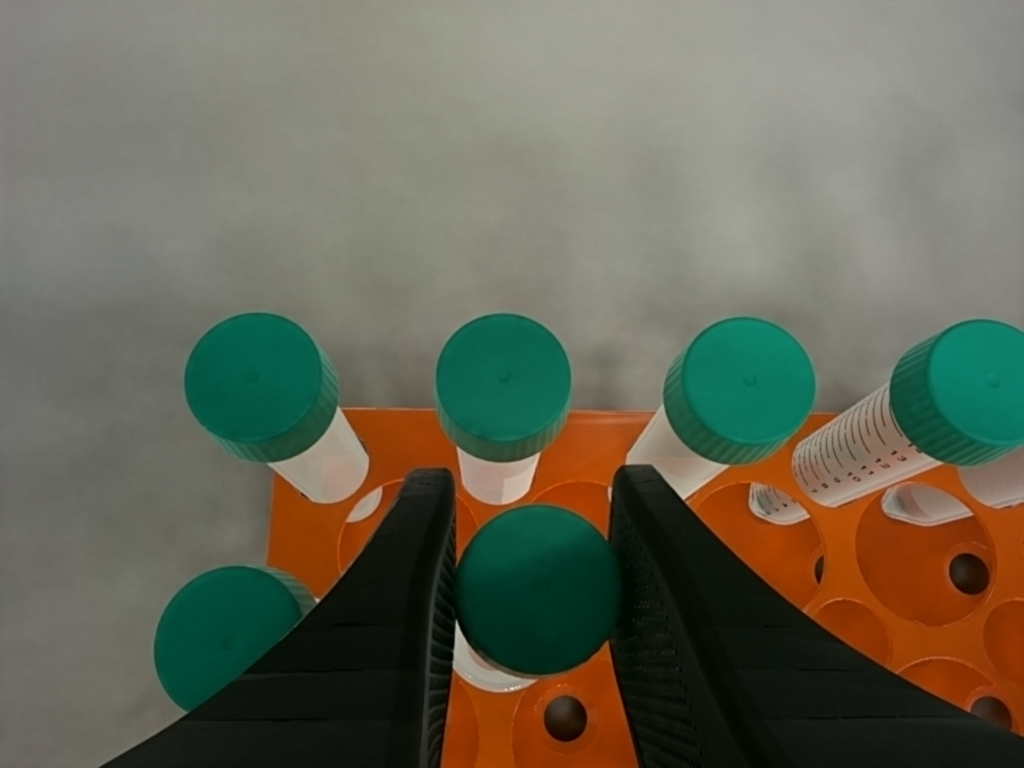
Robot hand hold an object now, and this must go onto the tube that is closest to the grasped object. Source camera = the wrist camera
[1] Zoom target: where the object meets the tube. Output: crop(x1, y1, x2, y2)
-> crop(400, 418, 750, 768)
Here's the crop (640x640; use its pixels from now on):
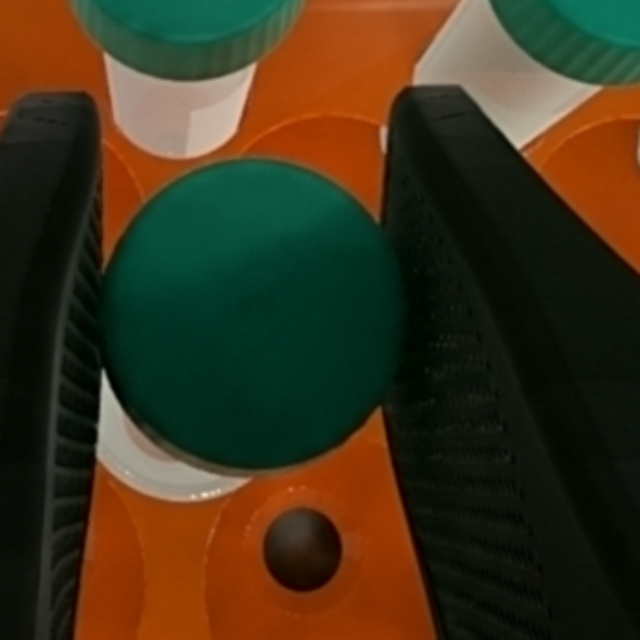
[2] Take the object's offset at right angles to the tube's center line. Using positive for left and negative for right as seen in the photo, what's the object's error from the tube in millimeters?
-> -4 mm
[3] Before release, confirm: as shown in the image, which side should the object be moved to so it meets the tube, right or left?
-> Left
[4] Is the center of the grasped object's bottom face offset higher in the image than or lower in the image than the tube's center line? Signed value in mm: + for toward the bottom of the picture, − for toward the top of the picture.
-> -4
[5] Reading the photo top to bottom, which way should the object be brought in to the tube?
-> Toward the bottom
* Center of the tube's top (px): (185, 382)
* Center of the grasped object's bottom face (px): (246, 319)
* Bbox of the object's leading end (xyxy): [96, 169, 395, 477]
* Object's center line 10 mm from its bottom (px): (254, 309)
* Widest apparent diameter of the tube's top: 233 px
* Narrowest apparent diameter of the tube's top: 222 px
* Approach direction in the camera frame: [-0.03, 0.29, 0.96]
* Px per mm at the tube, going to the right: 13.6
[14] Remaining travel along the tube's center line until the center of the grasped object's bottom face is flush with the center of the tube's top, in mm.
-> Unclear when looking along the axis: about 1 to 14 mm. A side view would help.
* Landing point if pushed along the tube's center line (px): (242, 323)
